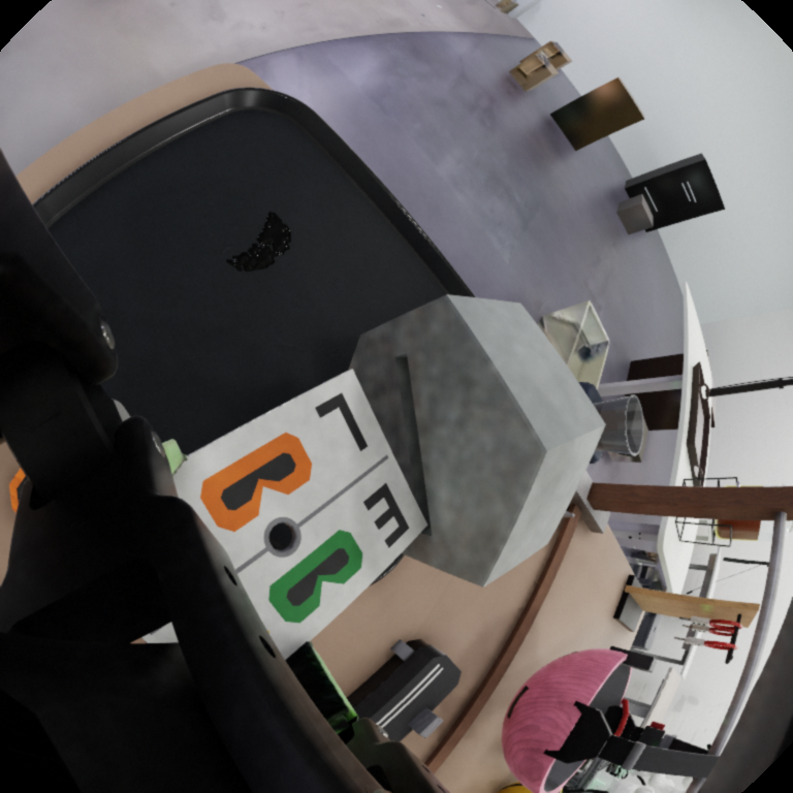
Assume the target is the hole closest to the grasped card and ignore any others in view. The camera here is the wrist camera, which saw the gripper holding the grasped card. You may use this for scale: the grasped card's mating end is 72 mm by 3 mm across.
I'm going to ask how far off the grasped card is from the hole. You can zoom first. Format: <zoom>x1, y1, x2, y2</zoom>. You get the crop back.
<zoom>90, 280, 470, 660</zoom>
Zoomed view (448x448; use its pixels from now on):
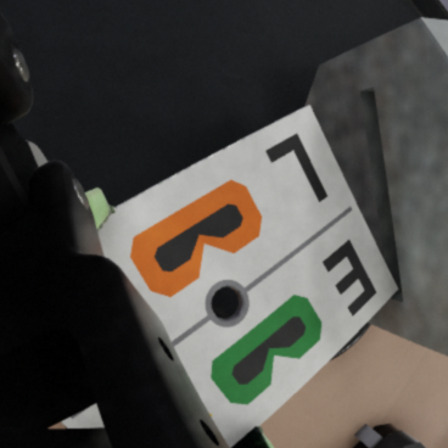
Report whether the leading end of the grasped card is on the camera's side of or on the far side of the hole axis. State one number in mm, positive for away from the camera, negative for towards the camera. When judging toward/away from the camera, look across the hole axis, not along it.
0
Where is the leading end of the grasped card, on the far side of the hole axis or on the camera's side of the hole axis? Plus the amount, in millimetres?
0 mm
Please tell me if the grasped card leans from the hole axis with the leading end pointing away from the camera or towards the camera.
Away
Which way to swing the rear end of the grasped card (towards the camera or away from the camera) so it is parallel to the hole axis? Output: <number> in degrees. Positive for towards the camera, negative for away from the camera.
-8.1
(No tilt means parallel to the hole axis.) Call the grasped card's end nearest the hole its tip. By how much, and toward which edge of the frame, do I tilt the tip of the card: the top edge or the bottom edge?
19.9° toward the bottom edge
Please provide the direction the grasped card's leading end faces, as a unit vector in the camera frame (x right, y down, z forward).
[0.61, -0.40, 0.68]
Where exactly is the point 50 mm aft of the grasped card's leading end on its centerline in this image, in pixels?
x=239, y=292
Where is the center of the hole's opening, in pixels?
x=382, y=198
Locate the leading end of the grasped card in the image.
x=354, y=203
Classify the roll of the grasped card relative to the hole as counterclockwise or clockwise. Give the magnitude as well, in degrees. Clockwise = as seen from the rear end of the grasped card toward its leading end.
Counterclockwise, 3.2°
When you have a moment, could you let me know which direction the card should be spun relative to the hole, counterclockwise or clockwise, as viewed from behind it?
Clockwise
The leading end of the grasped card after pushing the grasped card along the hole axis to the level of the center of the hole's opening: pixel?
x=382, y=197
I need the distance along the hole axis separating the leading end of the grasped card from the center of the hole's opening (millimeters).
12 mm
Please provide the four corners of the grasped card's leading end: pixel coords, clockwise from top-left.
x=305, y=107, x=310, y=105, x=398, y=288, x=392, y=287
